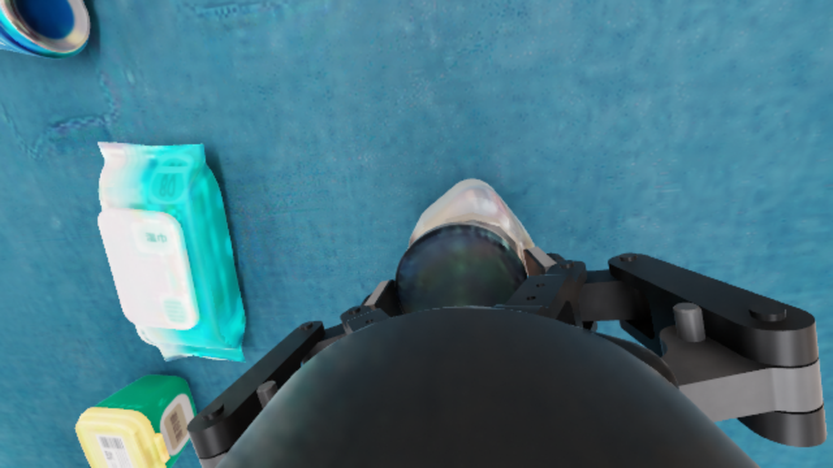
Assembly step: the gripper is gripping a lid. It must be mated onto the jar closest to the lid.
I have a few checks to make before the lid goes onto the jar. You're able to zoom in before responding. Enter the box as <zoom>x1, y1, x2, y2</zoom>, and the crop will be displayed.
<zoom>380, 140, 590, 350</zoom>
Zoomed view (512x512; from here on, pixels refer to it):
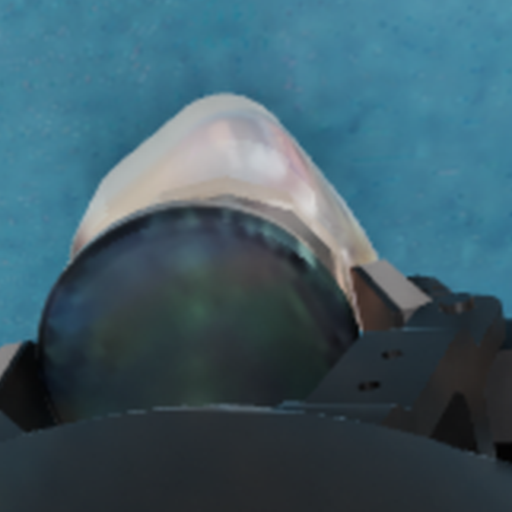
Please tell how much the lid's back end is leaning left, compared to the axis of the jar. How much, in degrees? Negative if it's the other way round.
-1
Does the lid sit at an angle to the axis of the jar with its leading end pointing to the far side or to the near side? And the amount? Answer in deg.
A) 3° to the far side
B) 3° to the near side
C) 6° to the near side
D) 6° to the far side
D
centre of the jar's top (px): (224, 311)
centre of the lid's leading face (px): (197, 350)
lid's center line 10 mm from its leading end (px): (198, 367)
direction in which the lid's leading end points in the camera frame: [0.12, -0.19, 0.97]
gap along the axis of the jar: 20 mm
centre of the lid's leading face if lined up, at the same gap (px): (227, 348)
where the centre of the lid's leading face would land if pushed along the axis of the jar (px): (196, 313)
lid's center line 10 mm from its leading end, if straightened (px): (197, 371)
